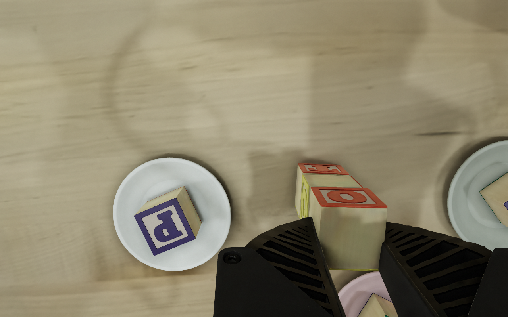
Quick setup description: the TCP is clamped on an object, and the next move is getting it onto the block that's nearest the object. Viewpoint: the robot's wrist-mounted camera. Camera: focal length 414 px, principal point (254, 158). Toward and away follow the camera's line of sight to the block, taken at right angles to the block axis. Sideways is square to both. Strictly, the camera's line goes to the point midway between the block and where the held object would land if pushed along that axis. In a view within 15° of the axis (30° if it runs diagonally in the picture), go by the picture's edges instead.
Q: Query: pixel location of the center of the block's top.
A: (334, 211)
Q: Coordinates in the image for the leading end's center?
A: (337, 216)
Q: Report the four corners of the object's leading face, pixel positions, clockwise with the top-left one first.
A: (310, 186), (368, 188), (363, 244), (307, 243)
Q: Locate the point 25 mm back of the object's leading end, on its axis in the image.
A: (349, 235)
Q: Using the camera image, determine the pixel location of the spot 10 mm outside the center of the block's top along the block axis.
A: (337, 217)
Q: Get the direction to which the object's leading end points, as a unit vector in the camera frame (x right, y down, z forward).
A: [-0.02, -0.21, 0.98]
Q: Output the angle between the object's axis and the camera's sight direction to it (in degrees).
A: 23°
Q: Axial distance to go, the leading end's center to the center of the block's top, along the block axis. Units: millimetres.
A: 19.1 mm
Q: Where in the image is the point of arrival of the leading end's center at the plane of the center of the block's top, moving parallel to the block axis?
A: (330, 205)
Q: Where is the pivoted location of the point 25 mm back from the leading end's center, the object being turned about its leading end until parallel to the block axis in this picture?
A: (348, 233)
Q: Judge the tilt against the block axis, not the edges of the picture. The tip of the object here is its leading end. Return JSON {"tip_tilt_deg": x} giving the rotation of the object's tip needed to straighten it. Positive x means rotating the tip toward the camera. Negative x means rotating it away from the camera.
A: {"tip_tilt_deg": -2}
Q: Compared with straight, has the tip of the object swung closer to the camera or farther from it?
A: closer
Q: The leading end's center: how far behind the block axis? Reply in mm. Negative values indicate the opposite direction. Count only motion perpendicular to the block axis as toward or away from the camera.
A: -4.4
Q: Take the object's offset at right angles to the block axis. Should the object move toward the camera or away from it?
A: away
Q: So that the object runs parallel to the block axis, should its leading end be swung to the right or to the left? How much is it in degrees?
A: 0°
